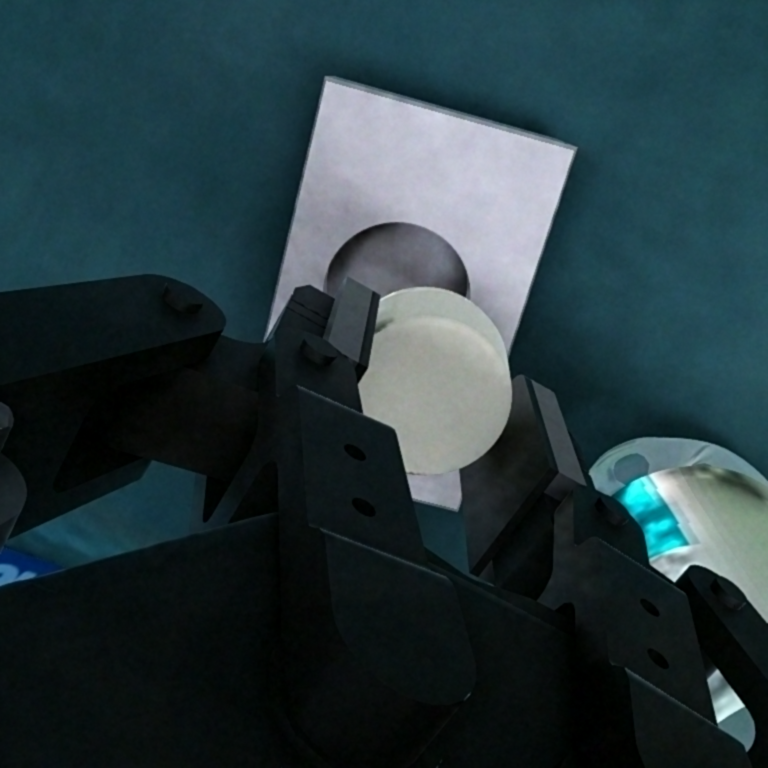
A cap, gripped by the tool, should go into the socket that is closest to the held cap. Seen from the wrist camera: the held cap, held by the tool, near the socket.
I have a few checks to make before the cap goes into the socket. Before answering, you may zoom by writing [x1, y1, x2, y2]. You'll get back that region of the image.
[290, 190, 610, 510]
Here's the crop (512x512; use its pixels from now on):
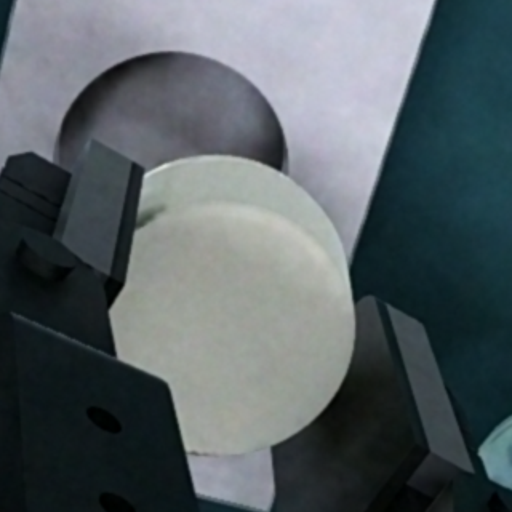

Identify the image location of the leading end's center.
(213, 275)

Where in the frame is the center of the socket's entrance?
(170, 170)

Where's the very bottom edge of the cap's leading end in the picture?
(211, 388)

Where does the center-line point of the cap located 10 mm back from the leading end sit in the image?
(214, 306)

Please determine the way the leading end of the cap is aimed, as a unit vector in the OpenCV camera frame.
[0.03, -0.38, 0.93]

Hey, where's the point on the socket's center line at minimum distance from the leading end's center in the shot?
(168, 235)

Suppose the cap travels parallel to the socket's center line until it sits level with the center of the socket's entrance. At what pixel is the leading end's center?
(208, 204)

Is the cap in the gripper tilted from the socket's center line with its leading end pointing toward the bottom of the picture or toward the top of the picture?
up

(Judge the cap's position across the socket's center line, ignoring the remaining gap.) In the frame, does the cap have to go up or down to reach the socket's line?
It has to go up in the frame.
